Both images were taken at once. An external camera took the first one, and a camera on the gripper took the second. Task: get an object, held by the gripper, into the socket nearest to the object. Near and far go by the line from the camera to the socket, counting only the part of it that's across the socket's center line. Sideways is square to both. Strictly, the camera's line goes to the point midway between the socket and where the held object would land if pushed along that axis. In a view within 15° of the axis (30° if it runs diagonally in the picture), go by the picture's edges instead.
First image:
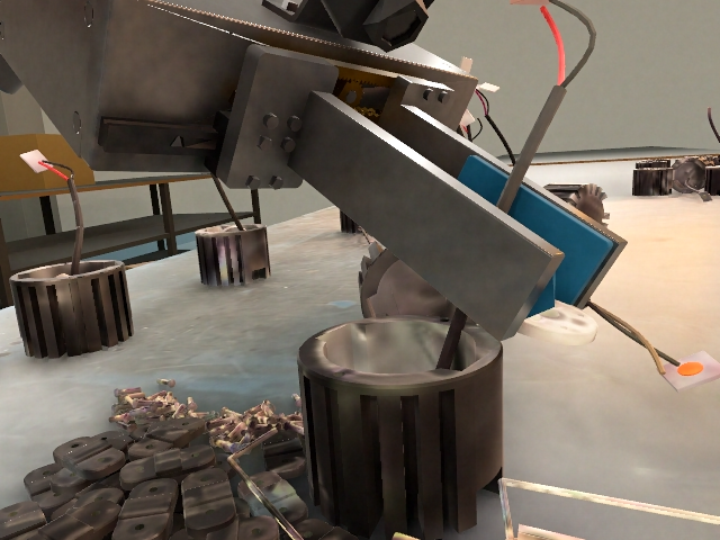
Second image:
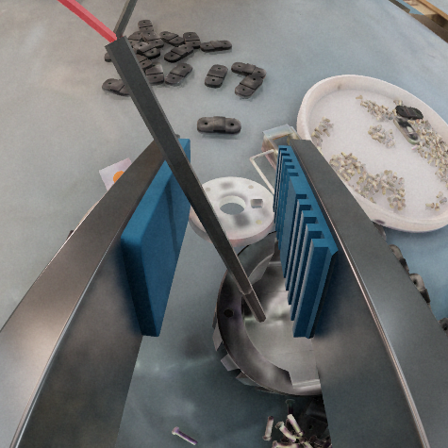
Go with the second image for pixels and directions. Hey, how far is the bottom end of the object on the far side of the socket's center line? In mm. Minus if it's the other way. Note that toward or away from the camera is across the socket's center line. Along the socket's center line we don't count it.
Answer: +13
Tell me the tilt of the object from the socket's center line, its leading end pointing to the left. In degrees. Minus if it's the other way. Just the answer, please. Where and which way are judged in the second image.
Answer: -11
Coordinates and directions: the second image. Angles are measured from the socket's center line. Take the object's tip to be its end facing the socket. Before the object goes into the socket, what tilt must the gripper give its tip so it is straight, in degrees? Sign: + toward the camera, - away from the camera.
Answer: -10°
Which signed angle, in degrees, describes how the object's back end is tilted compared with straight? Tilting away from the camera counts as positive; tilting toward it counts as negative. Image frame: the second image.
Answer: +10°
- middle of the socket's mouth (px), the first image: (398, 344)
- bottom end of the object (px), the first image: (540, 320)
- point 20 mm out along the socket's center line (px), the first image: (394, 265)
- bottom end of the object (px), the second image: (232, 211)
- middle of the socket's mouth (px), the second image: (309, 307)
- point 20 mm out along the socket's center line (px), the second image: (337, 285)
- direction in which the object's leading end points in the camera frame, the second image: [-0.05, 0.77, 0.63]
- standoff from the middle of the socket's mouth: 5 mm
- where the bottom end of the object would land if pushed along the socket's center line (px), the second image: (230, 219)
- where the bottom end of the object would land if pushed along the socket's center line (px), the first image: (540, 339)
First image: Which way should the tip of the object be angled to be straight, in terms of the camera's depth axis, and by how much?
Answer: Toward the camera, 4°
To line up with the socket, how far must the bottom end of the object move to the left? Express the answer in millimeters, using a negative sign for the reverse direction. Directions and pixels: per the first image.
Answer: +34
